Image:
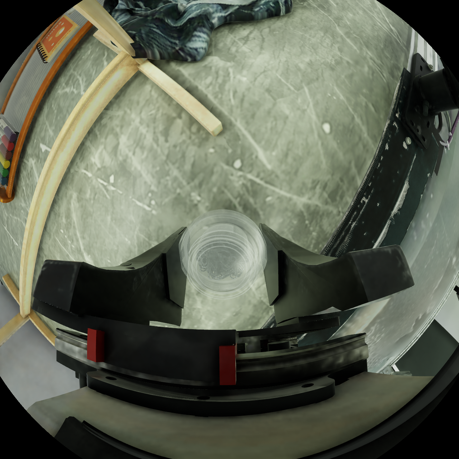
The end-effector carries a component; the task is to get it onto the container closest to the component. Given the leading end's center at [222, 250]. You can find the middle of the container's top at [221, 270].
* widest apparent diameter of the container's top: 61 px
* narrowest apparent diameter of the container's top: 53 px
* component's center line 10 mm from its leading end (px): [222, 256]
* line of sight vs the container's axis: 29°
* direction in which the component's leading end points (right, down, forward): [0.00, -0.33, 0.94]
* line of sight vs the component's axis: 26°
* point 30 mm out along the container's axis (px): [218, 291]
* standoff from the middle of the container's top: 10.8 mm
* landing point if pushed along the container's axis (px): [223, 244]
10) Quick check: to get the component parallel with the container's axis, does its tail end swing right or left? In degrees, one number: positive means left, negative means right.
1
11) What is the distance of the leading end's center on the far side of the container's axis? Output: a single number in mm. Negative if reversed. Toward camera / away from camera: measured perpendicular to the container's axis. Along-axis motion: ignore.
-21.8
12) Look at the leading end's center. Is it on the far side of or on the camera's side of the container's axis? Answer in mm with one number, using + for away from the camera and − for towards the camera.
-21.8
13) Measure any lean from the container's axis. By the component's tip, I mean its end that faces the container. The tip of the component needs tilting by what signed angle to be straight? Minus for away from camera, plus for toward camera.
-3°
